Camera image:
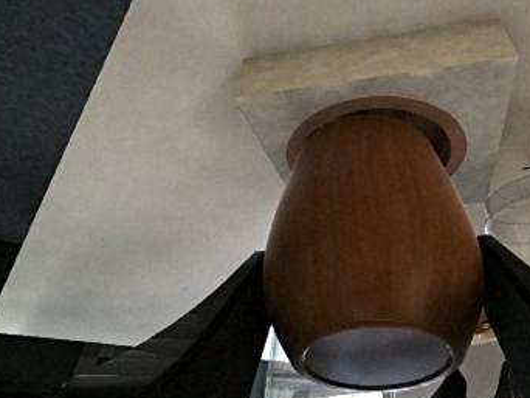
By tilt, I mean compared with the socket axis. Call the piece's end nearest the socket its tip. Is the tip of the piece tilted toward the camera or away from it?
away

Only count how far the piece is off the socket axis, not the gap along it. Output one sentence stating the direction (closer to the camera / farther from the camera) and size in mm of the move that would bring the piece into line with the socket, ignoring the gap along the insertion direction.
Move it 4 mm farther from the camera.

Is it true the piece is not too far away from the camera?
Yes

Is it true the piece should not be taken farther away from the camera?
No

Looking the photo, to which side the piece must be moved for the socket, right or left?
Right

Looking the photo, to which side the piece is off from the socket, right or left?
Left
